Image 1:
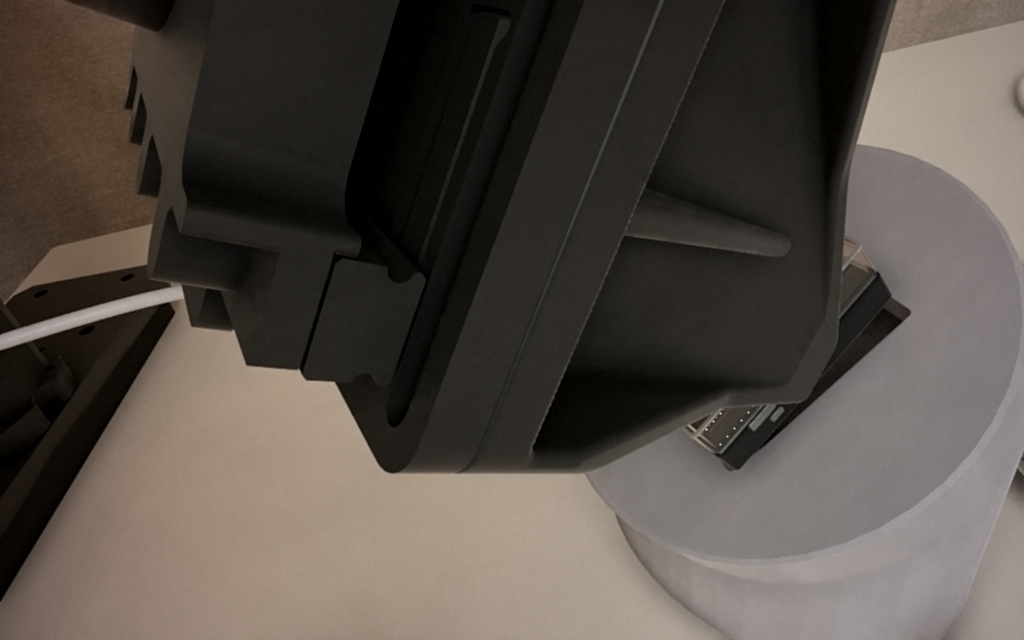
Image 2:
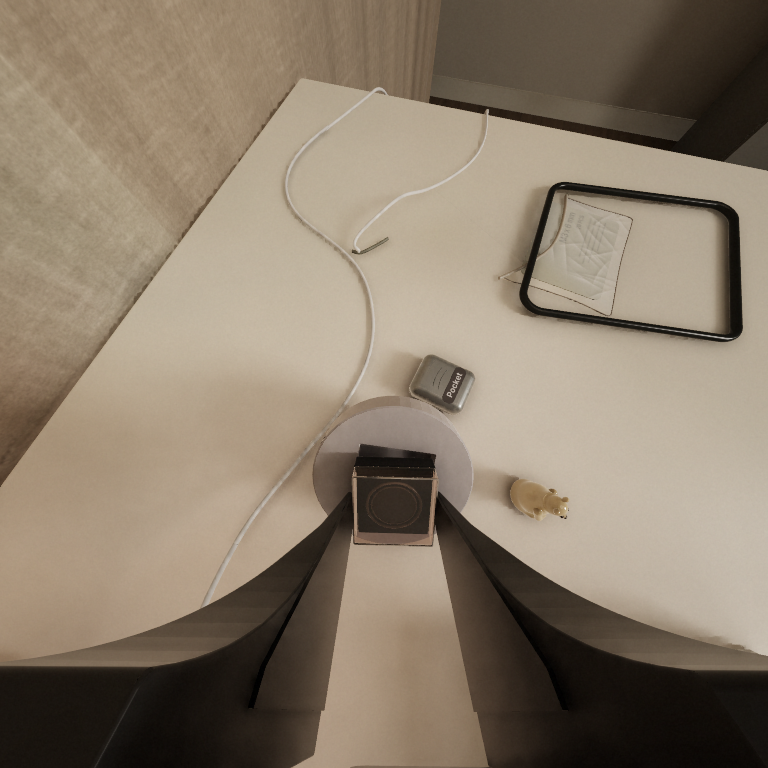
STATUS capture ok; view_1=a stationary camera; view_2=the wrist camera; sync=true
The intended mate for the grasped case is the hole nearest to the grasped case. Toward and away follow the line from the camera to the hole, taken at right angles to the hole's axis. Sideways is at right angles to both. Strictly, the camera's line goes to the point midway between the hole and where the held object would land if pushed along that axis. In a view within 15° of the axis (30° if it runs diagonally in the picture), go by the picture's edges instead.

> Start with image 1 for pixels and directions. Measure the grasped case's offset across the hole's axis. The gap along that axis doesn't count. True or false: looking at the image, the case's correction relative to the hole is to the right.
True
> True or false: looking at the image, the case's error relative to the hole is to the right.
False
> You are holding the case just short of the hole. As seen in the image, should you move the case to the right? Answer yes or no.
Yes
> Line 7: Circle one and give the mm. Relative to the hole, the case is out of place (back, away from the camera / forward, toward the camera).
Forward, toward the camera, 1 mm
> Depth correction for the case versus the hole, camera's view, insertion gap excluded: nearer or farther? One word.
farther
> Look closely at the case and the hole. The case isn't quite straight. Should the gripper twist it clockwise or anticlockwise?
clockwise
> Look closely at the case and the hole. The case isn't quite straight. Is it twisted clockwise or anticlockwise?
anticlockwise
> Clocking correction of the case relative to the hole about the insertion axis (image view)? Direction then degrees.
CW 8 deg
